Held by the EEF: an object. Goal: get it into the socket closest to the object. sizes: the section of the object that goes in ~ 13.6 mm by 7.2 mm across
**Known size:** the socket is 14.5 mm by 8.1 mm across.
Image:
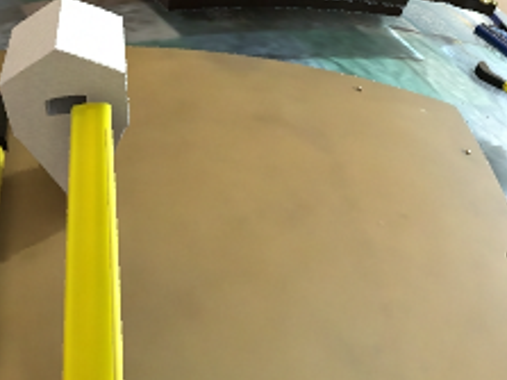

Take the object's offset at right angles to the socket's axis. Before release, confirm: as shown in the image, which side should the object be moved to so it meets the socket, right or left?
Left

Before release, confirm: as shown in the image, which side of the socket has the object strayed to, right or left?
Right

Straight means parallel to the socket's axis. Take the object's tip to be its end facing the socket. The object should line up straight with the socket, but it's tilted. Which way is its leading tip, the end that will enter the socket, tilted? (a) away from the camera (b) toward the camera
b
